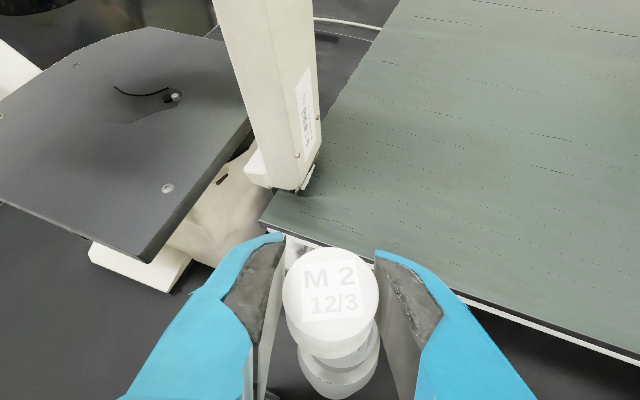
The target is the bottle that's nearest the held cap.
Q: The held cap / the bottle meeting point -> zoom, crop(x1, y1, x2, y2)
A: crop(240, 220, 420, 400)
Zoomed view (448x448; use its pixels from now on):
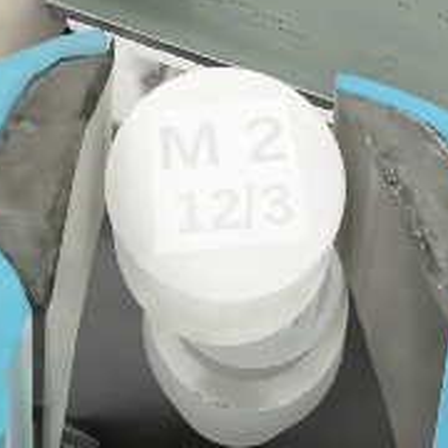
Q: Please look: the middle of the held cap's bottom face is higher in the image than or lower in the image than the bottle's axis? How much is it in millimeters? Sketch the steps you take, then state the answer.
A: Bottom at (222, 225), bottle at (249, 264)
Gap along the axis ≈ 4.3 mm
Pushed straight on, it lands at (222, 231)
Its miss has a component of 33.7 px toward the top of the picture
Scale that way ≈ 5.39 px/mm
Offset = 33.7 / 5.39 = 6.3 mm
So: 6.3 mm higher
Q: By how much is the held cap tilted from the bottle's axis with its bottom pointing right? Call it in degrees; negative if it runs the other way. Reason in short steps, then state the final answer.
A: Bottom at (222, 225)
20 mm back along its center line: (224, 187)
If it were straight, that would be at (222, 193)
The difference has a component of 1.8 px right
At about 5.86 px/mm, that's 1.8 / 5.86 = 0.3 mm
Its top leans asin(0.3 / 20) = 1° that way, so its bottom points left
So: -1
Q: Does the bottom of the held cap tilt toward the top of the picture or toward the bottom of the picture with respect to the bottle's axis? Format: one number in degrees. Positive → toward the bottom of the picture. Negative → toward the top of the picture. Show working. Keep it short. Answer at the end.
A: Bottom at (222, 225)
20 mm back along its center line: (224, 187)
If it were straight, that would be at (222, 193)
The difference has a component of 7.0 px toward the top of the picture
At about 5.89 px/mm, that's 7.0 / 5.89 = 1.2 mm
Its top leans asin(1.2 / 20) = 3° that way, so its bottom points toward the bottom of the picture
So: +3
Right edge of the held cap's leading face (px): (330, 225)
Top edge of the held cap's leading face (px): (220, 125)
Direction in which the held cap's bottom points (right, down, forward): [0.01, 0.62, 0.78]
